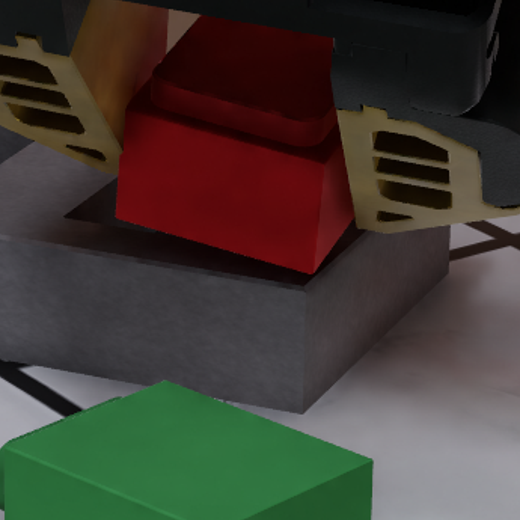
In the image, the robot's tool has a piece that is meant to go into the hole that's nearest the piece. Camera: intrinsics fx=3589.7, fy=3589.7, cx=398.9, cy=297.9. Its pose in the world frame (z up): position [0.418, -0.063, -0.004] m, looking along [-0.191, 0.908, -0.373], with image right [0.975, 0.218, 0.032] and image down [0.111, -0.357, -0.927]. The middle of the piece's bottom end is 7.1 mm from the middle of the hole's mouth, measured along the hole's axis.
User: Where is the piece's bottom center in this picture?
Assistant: (252, 195)
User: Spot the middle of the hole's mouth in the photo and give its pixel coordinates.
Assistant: (219, 197)
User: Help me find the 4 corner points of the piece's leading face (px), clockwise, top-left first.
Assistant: (196, 119), (386, 173), (312, 275), (114, 218)
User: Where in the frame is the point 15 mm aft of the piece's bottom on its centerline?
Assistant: (260, 110)
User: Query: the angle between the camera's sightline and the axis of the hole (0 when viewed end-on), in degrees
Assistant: 70 degrees
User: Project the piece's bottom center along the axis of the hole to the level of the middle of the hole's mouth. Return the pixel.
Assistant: (252, 239)
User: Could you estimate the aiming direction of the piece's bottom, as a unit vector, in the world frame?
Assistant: [-0.11, 0.19, -0.97]
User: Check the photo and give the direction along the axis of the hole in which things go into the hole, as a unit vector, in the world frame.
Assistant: [0.00, 0.00, -1.00]
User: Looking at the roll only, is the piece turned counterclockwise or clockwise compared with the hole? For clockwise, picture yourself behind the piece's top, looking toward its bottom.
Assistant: counterclockwise
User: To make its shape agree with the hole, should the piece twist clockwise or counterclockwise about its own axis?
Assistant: clockwise
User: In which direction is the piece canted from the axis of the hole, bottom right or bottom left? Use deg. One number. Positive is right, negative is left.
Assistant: -3
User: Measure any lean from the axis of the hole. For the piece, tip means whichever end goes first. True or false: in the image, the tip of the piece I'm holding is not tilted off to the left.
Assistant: False
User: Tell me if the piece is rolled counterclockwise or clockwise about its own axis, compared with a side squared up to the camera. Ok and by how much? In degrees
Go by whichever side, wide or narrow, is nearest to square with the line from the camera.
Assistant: clockwise, 19 degrees
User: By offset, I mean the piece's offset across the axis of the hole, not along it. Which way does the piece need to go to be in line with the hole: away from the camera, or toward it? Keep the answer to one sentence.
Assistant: It needs to go away from the camera.
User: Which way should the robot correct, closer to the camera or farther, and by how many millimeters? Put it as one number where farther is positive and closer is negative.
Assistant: +18 mm
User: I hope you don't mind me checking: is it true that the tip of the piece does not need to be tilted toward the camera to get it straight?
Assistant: No
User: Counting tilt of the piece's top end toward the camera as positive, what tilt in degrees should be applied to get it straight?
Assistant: -13°
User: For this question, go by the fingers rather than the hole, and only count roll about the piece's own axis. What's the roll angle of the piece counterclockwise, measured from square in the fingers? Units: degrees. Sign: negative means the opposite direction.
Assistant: -8
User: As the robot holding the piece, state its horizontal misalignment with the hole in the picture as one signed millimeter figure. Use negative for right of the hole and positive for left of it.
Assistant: -5 mm
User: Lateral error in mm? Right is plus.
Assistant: 5 mm
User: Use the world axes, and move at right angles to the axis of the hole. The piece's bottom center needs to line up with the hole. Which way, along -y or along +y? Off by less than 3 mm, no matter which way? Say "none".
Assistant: +y
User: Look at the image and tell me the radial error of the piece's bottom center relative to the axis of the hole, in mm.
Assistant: 19 mm
